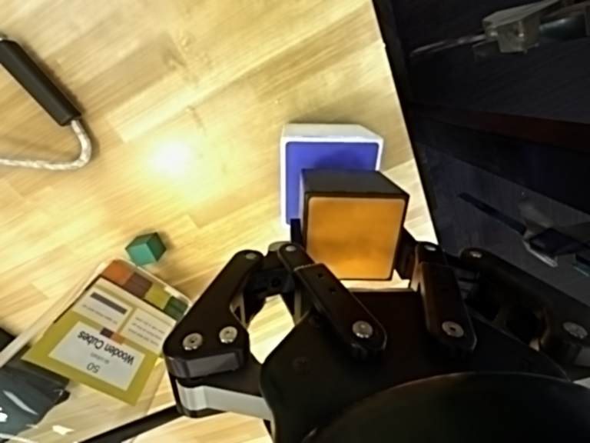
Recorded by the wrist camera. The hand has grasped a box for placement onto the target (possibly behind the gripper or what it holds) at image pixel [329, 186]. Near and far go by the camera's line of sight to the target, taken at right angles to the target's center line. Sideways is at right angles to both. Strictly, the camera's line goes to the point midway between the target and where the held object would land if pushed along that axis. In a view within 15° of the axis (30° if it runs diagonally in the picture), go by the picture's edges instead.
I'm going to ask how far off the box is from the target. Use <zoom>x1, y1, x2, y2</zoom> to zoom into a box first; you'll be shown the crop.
<zoom>250, 100, 440, 290</zoom>
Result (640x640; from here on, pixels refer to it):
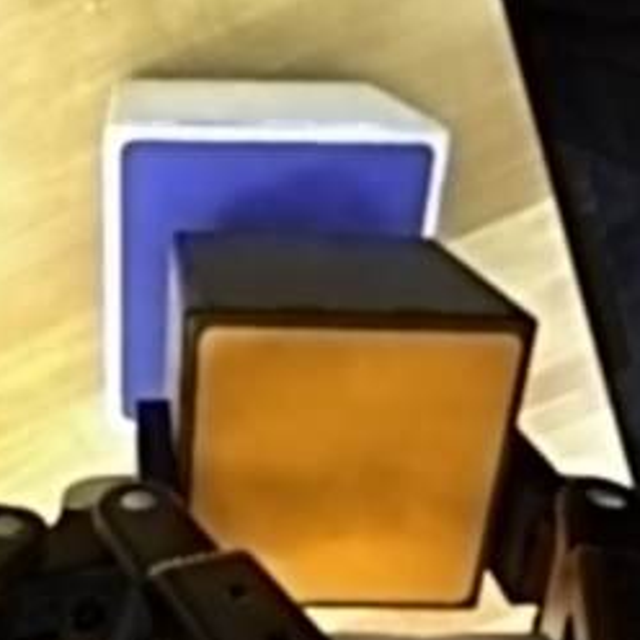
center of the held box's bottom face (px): (291, 355)
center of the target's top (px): (267, 292)
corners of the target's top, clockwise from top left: (104, 123), (453, 128), (403, 435), (107, 433)
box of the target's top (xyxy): [104, 123, 453, 435]
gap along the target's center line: 10 mm
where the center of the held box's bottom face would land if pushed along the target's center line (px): (284, 337)
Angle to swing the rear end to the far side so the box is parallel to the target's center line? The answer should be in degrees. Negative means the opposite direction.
3
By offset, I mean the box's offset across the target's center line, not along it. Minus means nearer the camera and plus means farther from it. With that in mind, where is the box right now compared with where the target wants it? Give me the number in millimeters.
+12 mm
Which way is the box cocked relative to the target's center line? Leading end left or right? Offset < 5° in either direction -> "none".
none
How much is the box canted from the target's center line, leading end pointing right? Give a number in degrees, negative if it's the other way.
-1
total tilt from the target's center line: 3°
